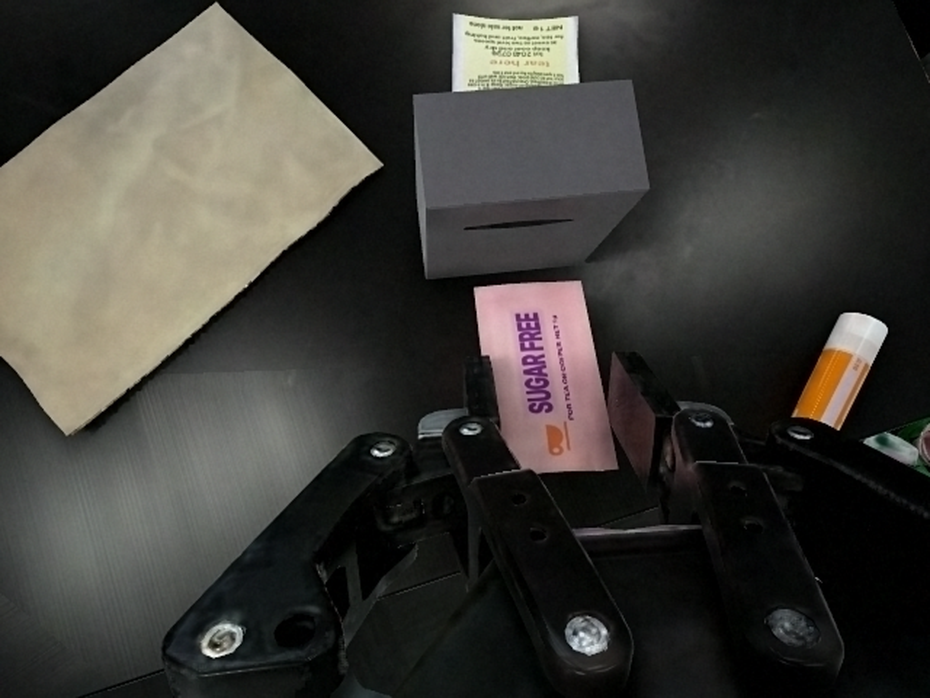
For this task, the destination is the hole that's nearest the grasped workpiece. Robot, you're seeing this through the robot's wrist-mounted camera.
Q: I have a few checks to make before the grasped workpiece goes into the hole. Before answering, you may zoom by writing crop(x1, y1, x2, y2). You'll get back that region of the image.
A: crop(360, 140, 720, 500)
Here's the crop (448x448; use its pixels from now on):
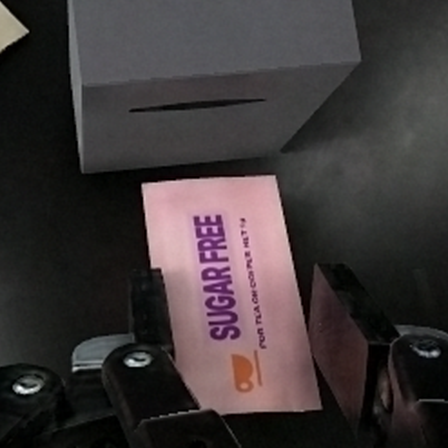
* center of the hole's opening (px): (201, 105)
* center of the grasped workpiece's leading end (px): (208, 178)
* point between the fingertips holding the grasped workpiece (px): (232, 303)
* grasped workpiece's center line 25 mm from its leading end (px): (221, 264)
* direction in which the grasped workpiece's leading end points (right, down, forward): [-0.08, -0.89, 0.44]
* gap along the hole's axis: 19.8 mm
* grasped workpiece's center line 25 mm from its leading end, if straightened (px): (221, 273)
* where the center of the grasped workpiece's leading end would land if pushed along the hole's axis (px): (199, 105)
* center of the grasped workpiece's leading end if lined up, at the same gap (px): (211, 178)
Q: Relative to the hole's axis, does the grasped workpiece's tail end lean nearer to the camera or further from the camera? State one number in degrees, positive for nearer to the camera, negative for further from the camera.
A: 18
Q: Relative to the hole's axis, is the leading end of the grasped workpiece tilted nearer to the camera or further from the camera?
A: further
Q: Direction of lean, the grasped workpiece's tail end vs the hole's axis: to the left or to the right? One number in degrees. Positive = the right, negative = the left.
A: 1
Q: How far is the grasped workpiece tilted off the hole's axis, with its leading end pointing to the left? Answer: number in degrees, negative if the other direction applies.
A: 1
